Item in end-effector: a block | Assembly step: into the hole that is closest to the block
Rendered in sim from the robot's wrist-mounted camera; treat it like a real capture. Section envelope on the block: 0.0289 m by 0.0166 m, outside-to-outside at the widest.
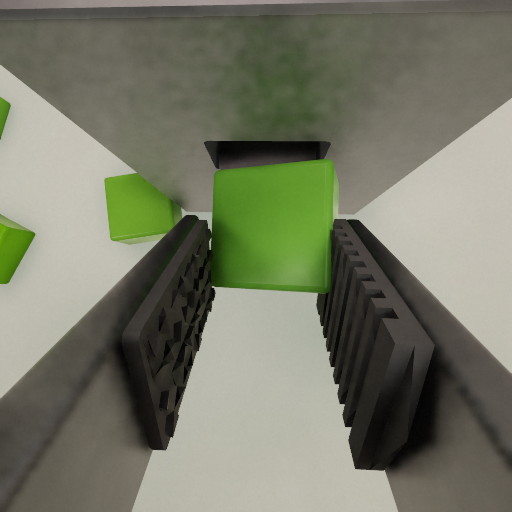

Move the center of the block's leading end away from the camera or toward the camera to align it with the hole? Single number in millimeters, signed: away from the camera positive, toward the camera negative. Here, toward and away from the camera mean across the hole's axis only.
+0.6
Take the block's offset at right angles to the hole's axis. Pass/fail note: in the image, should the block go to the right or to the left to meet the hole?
To the left
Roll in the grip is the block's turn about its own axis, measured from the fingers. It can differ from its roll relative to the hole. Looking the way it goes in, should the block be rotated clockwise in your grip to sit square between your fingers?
Yes
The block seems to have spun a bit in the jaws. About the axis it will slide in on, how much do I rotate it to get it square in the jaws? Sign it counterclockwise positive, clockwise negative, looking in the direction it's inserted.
-18.6°
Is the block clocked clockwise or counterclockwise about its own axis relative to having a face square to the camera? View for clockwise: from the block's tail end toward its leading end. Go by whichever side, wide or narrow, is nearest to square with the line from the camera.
Counterclockwise
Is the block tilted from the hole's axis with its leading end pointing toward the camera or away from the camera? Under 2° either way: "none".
none
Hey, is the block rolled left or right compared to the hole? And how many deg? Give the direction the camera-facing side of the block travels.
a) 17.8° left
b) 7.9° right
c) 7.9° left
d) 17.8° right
a
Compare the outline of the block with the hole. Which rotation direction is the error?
Counterclockwise
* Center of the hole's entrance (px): (266, 157)
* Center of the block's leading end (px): (278, 174)
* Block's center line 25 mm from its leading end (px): (275, 273)
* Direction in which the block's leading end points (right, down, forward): [0.03, -1.00, 0.05]
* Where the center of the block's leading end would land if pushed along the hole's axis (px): (278, 156)
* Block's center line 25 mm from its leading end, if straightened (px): (275, 273)
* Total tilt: 1.5°
